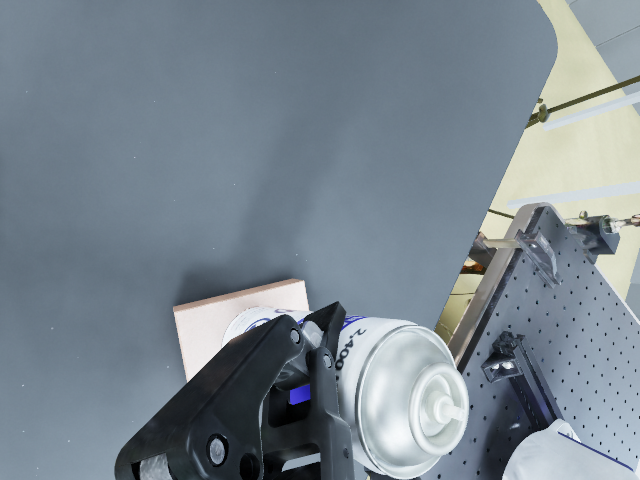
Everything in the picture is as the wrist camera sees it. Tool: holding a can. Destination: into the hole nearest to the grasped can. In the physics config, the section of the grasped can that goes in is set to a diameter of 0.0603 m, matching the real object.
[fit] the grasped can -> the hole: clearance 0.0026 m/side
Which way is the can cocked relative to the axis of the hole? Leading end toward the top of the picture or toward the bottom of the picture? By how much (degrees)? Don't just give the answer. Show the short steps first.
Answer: Leading end at (256, 344)
50 mm back along its center line: (284, 353)
If it were straight, that would be at (275, 362)
The difference has a component of 7.0 px toward the top of the picture
At about 1.48 px/mm, that's 7.0 / 1.48 = 4.7 mm
Its rear end leans asin(4.7 / 50) = 5° that way, so its leading end points toward the bottom of the picture
So: Down, 5 degrees
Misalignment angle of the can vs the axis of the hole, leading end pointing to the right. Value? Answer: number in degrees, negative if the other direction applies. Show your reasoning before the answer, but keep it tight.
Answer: Leading end at (256, 344)
50 mm back along its center line: (284, 353)
If it were straight, that would be at (275, 362)
The difference has a component of 8.6 px to the right
At about 1.41 px/mm, that's 8.6 / 1.41 = 6.1 mm
Its rear end leans asin(6.1 / 50) = 7° that way, so its leading end points to the left
So: -7
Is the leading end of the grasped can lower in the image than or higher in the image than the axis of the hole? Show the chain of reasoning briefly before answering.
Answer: Leading end at (256, 344), hole at (260, 341)
Gap along the axis ≈ 29.0 mm
Pushed straight in, it lands at (248, 336)
Its miss has a component of 6.7 px toward the top of the picture
Scale that way ≈ 1.13 px/mm
Offset = 6.7 / 1.13 = 5.9 mm
So: Higher
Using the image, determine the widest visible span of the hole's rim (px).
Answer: 77 px
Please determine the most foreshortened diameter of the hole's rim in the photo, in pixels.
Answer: 68 px
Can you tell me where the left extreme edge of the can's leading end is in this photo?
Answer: (220, 349)
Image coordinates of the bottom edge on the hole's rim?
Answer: (259, 378)
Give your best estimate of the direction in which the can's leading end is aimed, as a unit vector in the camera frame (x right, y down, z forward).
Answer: [-0.53, 0.13, 0.84]
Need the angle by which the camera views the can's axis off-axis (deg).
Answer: 23 degrees
